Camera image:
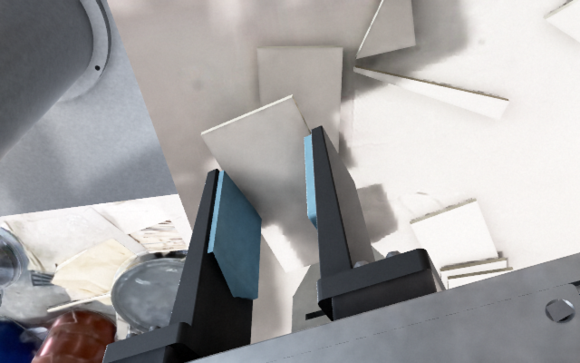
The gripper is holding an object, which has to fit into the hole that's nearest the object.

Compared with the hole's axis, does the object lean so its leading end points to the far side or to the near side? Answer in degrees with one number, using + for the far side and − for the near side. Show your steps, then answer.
If it were straight, the object would be seen about 50° from end-on
It's seen about 52° from end-on
Its rear end leans 52 - 50 = 2° to the far side, so its leading end points to the near side
Answer: -2
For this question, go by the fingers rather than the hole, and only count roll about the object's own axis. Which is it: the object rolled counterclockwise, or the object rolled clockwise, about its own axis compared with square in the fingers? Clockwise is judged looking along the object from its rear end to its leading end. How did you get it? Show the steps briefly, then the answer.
Across its leading end, its midline runs from (286, 271) to (365, 245)
Square in the fingers, that would run from (286, 270) to (365, 246)
So it's rolled about 2° counterclockwise
Answer: Counterclockwise
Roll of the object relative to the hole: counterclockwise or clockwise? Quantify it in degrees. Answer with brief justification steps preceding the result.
Across its leading end, its midline runs from (286, 271) to (365, 245)
Matched to the hole, that would run from (286, 270) to (365, 246)
So it's rolled about 0°
Answer: 0°
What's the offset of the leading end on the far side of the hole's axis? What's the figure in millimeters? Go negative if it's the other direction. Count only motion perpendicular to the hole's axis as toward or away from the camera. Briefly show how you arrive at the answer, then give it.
Leading end at (324, 258), hole at (344, 306)
Gap along the axis ≈ 25.3 mm
Pushed straight in, it lands at (346, 297)
Its miss has a component of 7.2 px to the far side
Scale that way ≈ 1.67 px/mm
Offset = 7.2 / 1.67 = 4.3 mm
Answer: 4.3
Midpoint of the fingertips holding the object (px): (282, 179)
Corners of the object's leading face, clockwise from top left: (286, 269), (365, 244), (365, 247), (285, 272)
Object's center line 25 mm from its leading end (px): (300, 214)
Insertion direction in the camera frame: [0.41, 0.76, 0.51]
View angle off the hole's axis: 44°
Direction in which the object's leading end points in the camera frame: [0.42, 0.77, 0.48]
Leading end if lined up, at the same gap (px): (322, 267)
